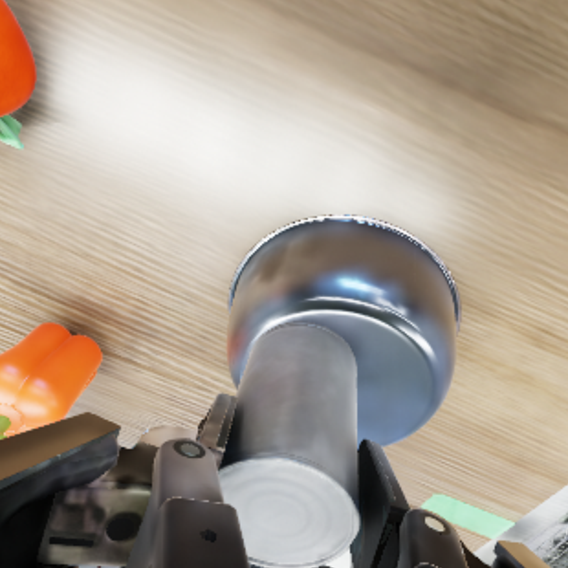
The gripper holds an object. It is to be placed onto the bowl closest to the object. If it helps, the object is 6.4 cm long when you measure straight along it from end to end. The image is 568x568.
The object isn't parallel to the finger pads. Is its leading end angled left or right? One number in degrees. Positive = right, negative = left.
1
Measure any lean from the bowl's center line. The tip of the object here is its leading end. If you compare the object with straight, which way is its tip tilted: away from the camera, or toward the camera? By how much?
Away from the camera, 6 degrees
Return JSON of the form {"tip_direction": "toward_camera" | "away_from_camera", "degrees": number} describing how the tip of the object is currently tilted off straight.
{"tip_direction": "away_from_camera", "degrees": 6}
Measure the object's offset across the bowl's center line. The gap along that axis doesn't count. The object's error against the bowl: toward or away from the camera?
Toward
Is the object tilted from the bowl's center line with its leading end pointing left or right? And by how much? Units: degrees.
Left, 1 degree
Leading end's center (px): x=302, y=367
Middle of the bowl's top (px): x=335, y=388
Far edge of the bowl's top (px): x=325, y=452
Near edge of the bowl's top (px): x=347, y=308
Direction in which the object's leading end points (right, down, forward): [0.10, -0.40, 0.91]
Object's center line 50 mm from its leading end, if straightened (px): x=280, y=486
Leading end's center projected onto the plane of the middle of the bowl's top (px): x=304, y=356
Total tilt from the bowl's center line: 6 degrees
